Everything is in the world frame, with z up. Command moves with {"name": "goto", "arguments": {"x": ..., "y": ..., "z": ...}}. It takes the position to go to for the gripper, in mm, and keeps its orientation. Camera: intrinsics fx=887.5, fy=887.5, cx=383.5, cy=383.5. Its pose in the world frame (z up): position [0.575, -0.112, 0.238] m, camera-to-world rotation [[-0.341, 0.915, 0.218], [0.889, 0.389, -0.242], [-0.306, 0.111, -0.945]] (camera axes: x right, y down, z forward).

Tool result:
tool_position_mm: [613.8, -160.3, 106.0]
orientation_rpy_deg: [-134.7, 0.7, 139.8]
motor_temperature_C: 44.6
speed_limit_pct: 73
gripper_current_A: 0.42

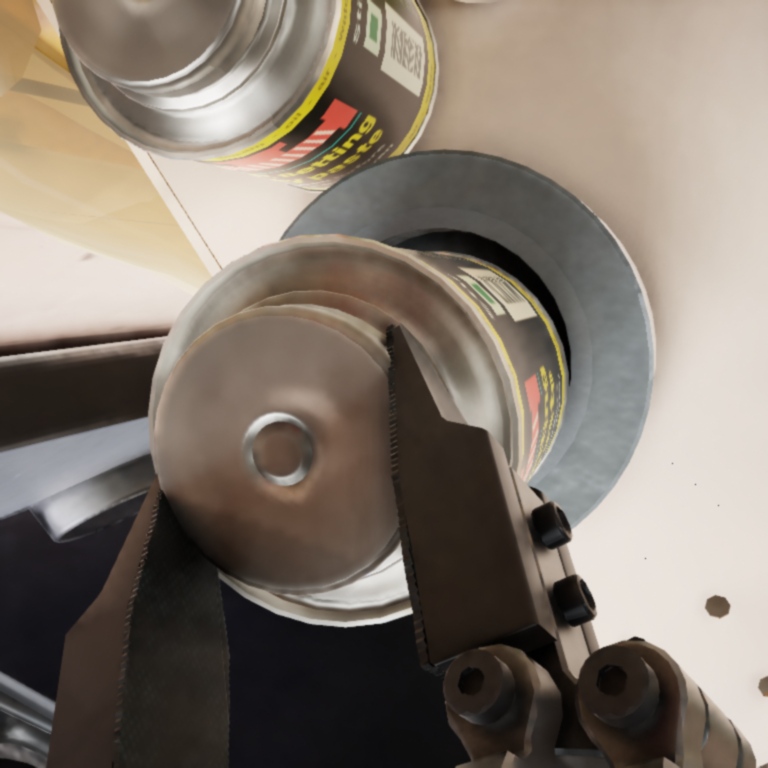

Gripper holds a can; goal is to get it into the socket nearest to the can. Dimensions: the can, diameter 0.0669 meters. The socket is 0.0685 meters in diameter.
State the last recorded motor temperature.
44.6 C
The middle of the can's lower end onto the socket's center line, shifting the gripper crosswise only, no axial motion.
{"name": "goto", "arguments": {"x": 609.4, "y": -162.6, "z": 106.0}}
